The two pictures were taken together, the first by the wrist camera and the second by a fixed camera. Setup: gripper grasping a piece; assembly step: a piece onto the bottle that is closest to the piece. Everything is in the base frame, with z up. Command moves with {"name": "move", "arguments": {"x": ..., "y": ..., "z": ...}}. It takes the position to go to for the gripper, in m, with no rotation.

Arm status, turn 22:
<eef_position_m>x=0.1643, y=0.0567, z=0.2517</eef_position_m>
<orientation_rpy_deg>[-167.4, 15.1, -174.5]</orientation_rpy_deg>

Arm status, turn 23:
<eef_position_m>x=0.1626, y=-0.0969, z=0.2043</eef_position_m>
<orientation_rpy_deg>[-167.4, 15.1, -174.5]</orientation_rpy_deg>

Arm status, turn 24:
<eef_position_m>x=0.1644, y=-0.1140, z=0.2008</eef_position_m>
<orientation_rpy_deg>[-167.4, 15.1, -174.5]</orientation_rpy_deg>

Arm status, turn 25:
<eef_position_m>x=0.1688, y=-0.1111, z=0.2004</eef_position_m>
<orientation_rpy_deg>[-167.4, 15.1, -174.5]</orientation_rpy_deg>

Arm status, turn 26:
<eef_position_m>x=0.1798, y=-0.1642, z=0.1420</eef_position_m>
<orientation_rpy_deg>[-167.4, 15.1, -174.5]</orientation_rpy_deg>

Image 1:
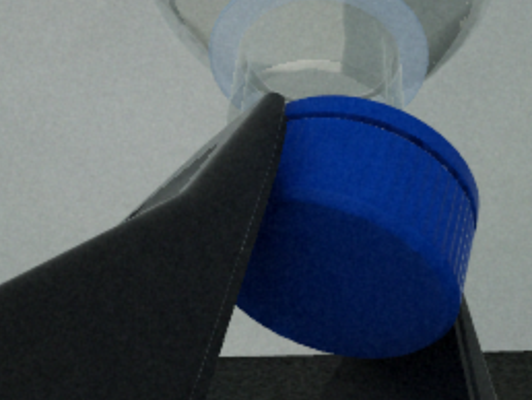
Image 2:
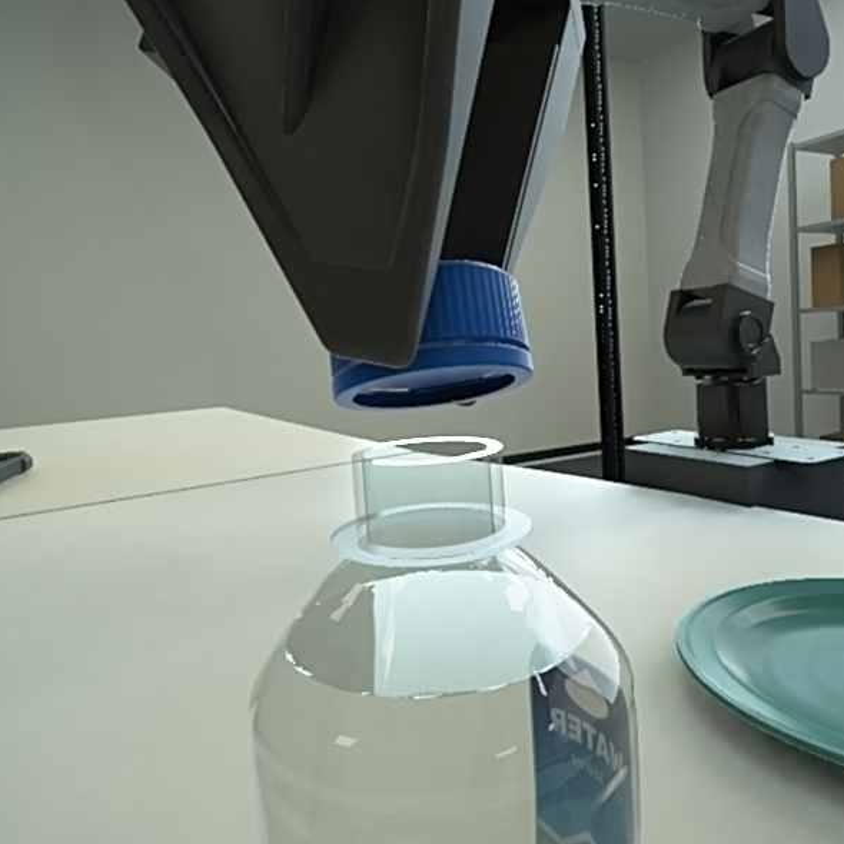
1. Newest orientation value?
[-167.4, 15.1, -174.5]
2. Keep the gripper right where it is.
{"name": "move", "arguments": {"x": 0.1798, "y": -0.1642, "z": 0.1420}}
